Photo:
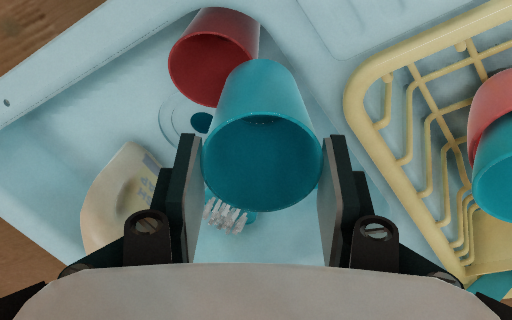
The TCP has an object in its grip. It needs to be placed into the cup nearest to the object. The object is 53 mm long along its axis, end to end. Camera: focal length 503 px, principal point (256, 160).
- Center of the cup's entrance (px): (211, 72)
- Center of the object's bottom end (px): (260, 92)
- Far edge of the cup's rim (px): (203, 104)
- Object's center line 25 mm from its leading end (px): (260, 122)
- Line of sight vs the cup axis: 36°
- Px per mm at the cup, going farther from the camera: 1.8
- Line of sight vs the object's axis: 27°
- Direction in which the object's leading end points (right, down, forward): [0.00, -0.57, 0.82]
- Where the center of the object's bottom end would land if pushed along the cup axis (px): (265, 68)

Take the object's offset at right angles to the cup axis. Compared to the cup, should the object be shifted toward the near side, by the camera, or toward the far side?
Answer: Toward the far side, 10.6 mm.

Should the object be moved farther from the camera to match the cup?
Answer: Yes

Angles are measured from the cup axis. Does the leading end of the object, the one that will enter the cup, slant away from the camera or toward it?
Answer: away

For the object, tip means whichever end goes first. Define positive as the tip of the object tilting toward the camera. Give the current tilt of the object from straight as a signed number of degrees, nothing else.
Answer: -11

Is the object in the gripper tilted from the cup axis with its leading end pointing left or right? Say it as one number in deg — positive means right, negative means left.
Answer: -5

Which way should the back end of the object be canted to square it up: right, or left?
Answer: It should be canted left.

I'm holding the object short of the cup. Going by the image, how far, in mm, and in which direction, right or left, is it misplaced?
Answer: 23.0 mm, right
